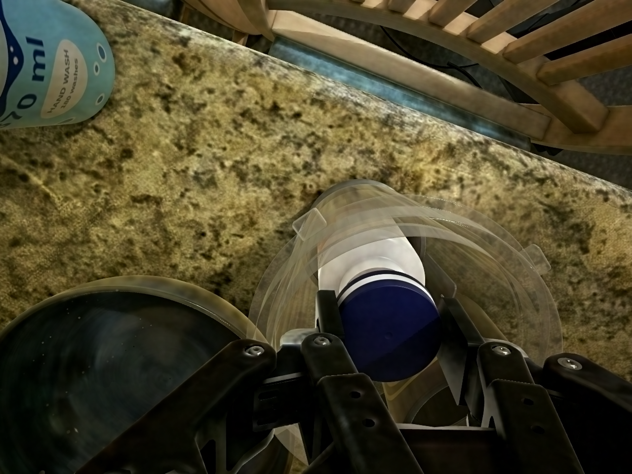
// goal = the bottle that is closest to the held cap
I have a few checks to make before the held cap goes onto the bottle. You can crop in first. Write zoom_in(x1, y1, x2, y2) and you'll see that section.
zoom_in(280, 210, 460, 390)
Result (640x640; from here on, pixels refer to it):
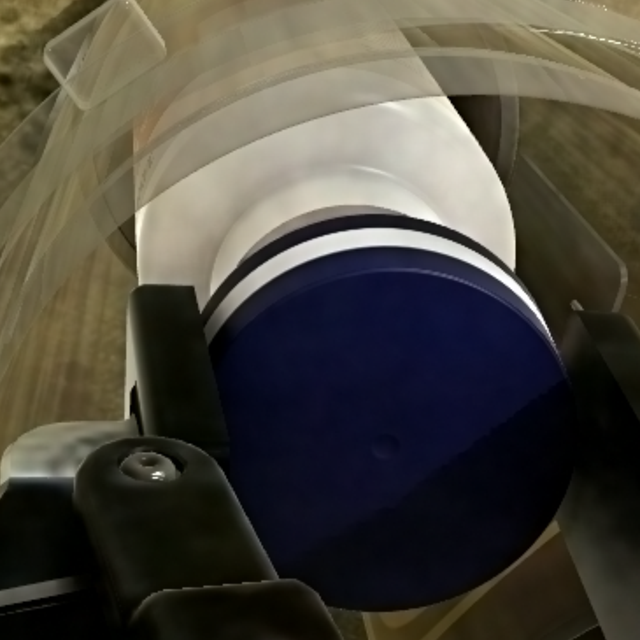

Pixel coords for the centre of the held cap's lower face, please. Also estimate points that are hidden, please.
(366, 385)

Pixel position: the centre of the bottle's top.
(348, 328)

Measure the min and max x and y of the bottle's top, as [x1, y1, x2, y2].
[216, 203, 481, 448]

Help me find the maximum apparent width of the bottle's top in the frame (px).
265 px

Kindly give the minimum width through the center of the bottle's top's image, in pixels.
240 px

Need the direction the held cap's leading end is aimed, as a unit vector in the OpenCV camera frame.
[0.00, -0.29, 0.96]

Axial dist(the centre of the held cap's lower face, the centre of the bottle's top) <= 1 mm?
no

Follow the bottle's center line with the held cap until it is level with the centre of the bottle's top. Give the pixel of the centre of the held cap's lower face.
(344, 316)

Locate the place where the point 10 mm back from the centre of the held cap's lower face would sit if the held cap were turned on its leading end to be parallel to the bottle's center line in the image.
(381, 430)

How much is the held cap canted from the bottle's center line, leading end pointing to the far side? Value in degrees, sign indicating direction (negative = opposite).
0

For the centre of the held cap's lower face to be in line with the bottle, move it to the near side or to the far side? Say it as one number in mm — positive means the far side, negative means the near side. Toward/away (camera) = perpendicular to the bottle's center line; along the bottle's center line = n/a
2
